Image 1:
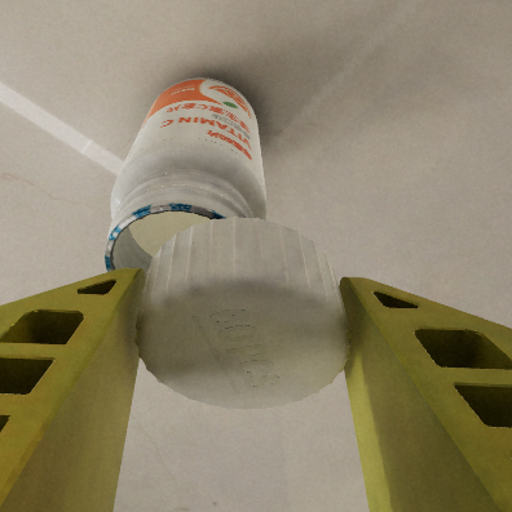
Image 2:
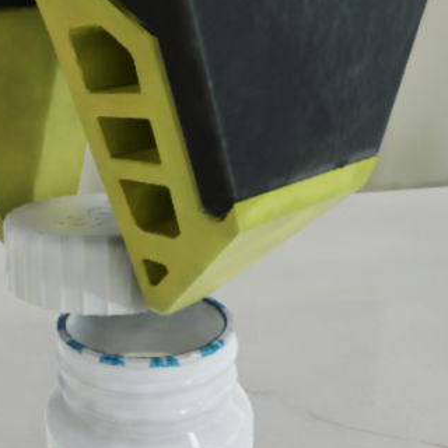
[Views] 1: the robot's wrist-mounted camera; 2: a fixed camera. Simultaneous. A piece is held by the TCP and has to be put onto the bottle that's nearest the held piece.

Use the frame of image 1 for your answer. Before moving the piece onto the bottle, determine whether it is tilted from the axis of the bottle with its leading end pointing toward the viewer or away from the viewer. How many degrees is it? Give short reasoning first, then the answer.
If it were straight, the piece would be seen about 46° from end-on
It's seen about 49° from end-on
Its back end leans 49 - 46 = 3° away from the viewer, so its leading end points toward the viewer
So: toward, 3 degrees
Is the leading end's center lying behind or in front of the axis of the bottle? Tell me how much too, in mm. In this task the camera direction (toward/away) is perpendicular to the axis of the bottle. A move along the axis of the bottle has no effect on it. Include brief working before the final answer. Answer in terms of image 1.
Image 1: leading end at [239, 288], bottle at [179, 267]
Image 2: leading end at [102, 279], bottle at [143, 317]
Let g be the gap along the axis, d the offset away from image 1's camera, and s the offset to the right in image 1
s ≈ 14.1 mm
In image 1 it looks 2.3 mm out along the axis: 0.7 g + 0.71 d - 0.07 s = 2.3
In image 2 it looks -8.7 mm across the axis (right is positive): 0.76 d - 0.65 s = -8.7
Solving: g = 4.1 mm, d = 0.6 mm
So: behind, 0.6 mm
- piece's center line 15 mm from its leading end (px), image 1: [241, 351]
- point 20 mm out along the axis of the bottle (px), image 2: [140, 223]
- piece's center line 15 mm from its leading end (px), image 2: [101, 212]
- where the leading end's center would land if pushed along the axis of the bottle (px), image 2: [102, 296]
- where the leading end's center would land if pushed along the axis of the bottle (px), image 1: [239, 274]
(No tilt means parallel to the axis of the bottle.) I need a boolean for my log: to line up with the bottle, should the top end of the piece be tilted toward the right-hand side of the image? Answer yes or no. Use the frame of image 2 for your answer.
no
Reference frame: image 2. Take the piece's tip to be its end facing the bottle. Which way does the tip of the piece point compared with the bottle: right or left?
Left
